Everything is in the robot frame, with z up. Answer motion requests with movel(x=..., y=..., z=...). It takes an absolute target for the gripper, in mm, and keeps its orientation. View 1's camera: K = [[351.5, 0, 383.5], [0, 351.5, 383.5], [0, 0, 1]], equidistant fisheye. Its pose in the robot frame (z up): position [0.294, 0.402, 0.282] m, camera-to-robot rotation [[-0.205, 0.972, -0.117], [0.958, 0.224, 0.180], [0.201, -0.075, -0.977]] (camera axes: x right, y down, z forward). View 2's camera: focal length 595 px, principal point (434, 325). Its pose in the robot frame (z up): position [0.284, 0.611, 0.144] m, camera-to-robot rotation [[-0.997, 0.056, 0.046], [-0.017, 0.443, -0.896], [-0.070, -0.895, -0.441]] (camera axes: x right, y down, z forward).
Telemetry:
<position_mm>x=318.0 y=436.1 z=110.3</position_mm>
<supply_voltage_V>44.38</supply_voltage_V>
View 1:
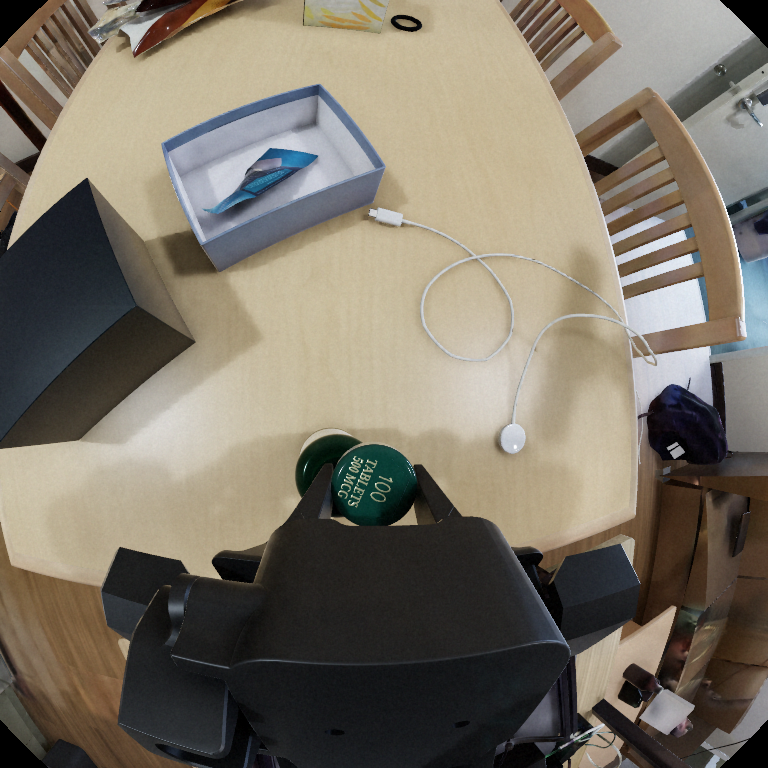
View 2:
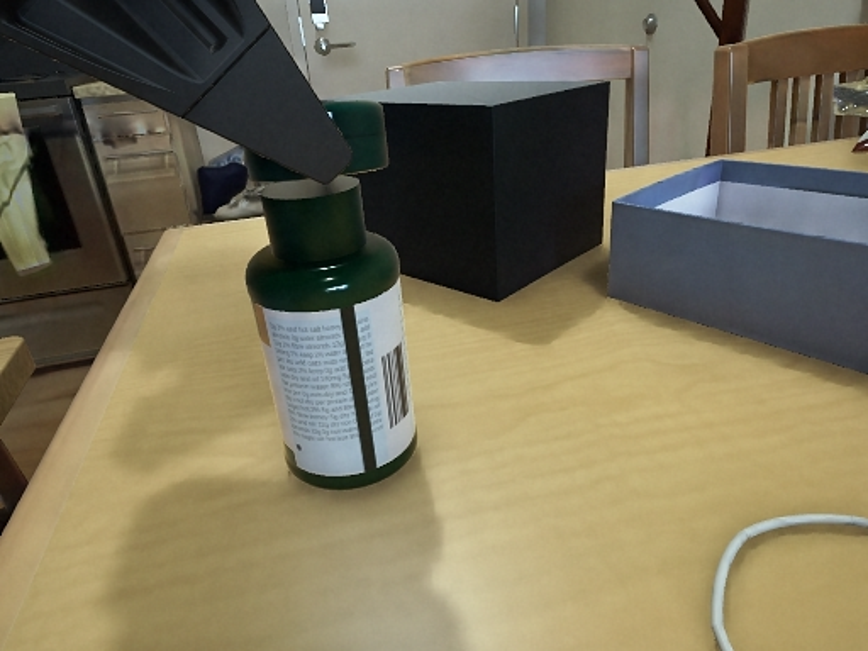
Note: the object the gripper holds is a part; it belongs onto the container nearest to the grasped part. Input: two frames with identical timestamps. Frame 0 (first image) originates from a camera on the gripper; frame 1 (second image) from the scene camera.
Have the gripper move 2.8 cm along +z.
movel(x=318.0, y=436.1, z=138.3)
